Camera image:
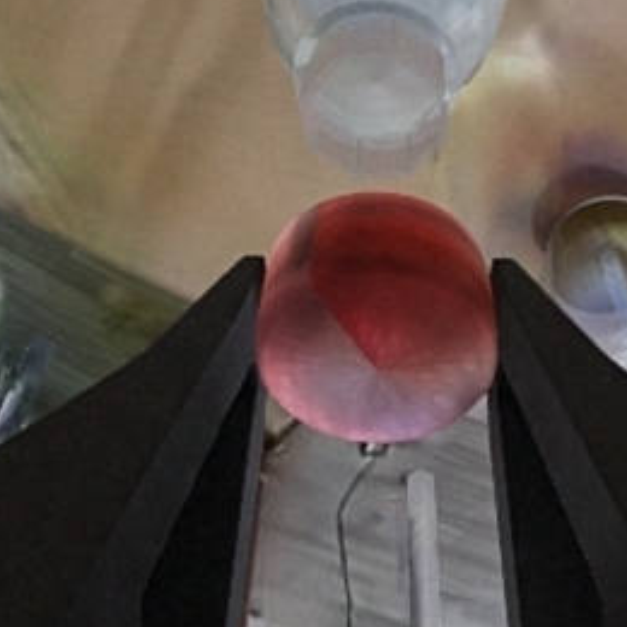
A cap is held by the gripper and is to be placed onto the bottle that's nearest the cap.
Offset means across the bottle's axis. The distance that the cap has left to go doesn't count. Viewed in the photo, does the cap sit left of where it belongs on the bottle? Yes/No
No

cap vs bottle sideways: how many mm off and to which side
1.7 mm, right

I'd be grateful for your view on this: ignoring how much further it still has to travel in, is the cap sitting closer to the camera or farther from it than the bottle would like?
farther

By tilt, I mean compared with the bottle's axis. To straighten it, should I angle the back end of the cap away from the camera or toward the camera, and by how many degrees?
Away from the camera, 3 degrees

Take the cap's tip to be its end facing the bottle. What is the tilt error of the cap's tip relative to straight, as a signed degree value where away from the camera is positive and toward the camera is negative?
+3°

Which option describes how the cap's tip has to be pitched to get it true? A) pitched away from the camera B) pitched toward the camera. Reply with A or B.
B
